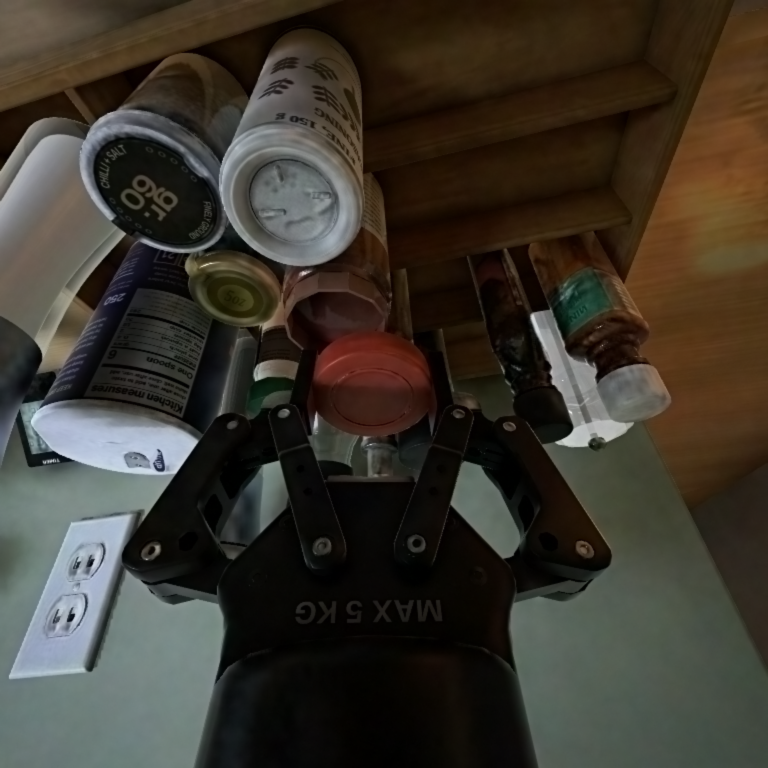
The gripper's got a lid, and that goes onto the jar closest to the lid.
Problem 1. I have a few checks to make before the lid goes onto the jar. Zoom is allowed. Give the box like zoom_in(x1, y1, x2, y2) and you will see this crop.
zoom_in(210, 180, 480, 450)
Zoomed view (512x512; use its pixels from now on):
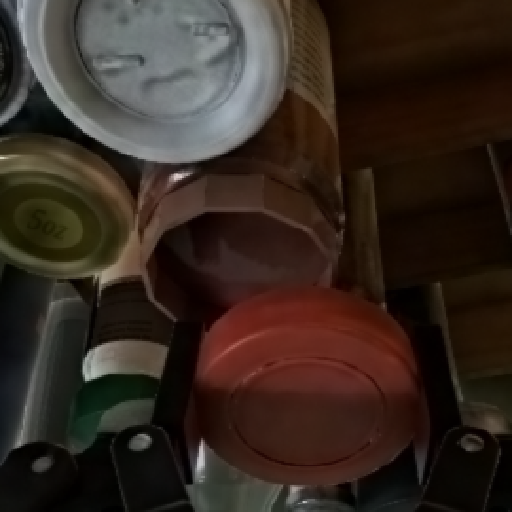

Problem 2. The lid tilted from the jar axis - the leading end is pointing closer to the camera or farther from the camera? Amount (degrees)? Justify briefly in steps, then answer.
Leading end at (306, 374)
10 mm back along its center line: (307, 402)
If it were straight, that would be at (307, 407)
The difference has a component of 4.6 px closer to the camera
At about 2.25 px/mm, that's 4.6 / 2.25 = 2.0 mm
Its rear end leans asin(2.0 / 10) = 12° that way, so its leading end points farther from the camera
=> 12° farther

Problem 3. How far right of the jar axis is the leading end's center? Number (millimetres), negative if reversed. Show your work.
Leading end at (306, 374), jar at (240, 281)
Gap along the axis ≈ 17.7 mm
Pushed straight on, it lands at (305, 321)
Its miss has a component of 65.7 px right
Scale that way ≈ 3.88 px/mm
Offset = 65.7 / 3.88 = 16.9 mm
=> 16.9

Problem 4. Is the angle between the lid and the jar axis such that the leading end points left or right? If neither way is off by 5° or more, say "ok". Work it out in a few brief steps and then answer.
Leading end at (306, 374)
10 mm back along its center line: (307, 402)
If it were straight, that would be at (307, 407)
The difference has a component of 0.7 px left
At about 4.08 px/mm, that's 0.7 / 4.08 = 0.2 mm
Its rear end leans asin(0.2 / 10) = 1° that way, so its leading end points right
=> ok

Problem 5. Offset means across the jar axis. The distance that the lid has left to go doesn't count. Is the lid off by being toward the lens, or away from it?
Away from the lens, 14.8 mm.
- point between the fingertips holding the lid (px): (308, 342)
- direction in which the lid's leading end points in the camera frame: [-0.03, -0.69, 0.73]
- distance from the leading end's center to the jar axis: 22.5 mm
